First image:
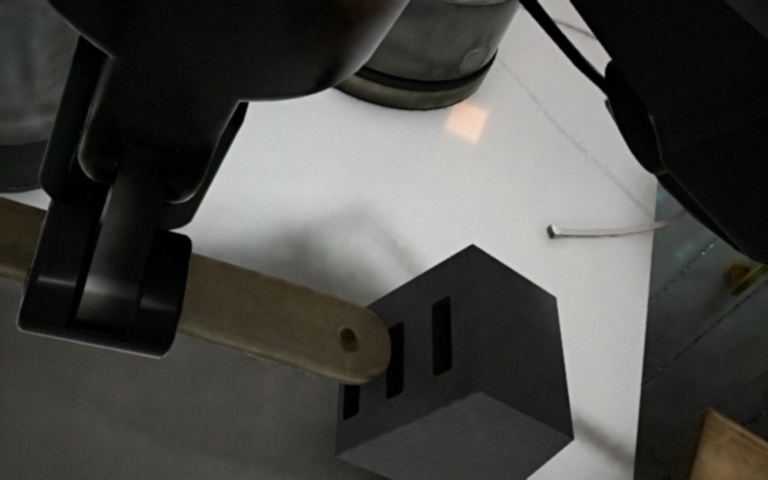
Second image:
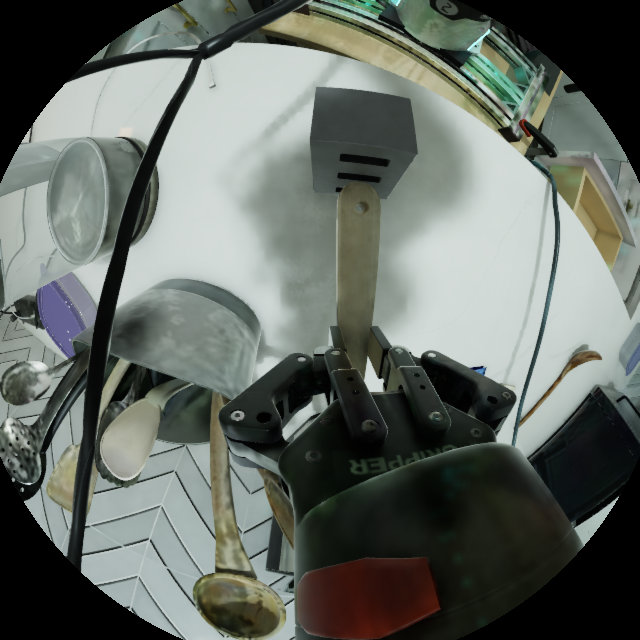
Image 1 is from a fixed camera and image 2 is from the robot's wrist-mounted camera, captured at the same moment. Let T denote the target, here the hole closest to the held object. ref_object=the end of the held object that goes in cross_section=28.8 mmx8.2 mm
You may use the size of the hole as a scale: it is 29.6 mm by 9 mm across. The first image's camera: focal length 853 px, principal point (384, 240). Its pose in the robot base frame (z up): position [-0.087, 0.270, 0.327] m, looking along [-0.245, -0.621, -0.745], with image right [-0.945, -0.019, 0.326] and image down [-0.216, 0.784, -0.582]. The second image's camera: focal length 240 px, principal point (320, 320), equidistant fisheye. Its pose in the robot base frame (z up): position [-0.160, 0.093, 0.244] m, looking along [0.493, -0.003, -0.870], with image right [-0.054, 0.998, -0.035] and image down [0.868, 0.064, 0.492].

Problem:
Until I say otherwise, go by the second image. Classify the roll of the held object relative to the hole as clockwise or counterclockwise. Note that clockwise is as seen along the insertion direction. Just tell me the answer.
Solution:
clockwise
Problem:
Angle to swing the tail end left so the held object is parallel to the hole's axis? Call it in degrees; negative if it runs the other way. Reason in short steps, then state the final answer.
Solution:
Leading end at (359, 183)
50 mm back along its center line: (357, 255)
If it were straight, that would be at (356, 253)
The difference has a component of 1.3 px right
At about 1.54 px/mm, that's 1.3 / 1.54 = 0.8 mm
Its tail end leans asin(0.8 / 50) = 1° that way, so its leading end points left
Final answer: 1
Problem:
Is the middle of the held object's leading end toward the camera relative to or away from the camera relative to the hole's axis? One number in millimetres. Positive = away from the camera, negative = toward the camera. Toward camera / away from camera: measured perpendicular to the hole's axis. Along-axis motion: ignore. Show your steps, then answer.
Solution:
The second image: leading end at (359, 183), hole at (359, 177)
The first image: leading end at (386, 354), hole at (395, 359)
Let g be the gap along the axis, d the offset away from the second image's camera, and s the offset to the right in the second image
s ≈ -0.1 mm
In the second image it looks 3.9 mm out along the axis: 0.87 g + 0.49 d = 3.9
In the first image it looks -0.3 mm across the axis (down is positive): 0.73 d + 0.69 s = -0.3
Solving: g = 4.7 mm, d = -0.3 mm
Final answer: -0.3
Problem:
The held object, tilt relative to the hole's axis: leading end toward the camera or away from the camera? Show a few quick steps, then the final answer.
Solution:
If it were straight, the held object would be seen about 62° from end-on
It's seen about 73° from end-on
Its tail end leans 73 - 62 = 11° away from the camera, so its leading end points toward the camera
Final answer: toward
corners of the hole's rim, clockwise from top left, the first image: (387, 329), (404, 320), (403, 392), (385, 400)
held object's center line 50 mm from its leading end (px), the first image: (259, 315)
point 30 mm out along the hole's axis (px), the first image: (331, 327)
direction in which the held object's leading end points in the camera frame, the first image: [0.84, 0.31, 0.44]
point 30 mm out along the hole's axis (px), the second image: (358, 217)
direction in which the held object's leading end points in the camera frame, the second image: [0.02, -0.96, -0.28]
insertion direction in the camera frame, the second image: [0.06, -0.99, -0.09]
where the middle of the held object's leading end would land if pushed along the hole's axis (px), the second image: (359, 177)
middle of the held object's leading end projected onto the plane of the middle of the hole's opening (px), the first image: (395, 358)
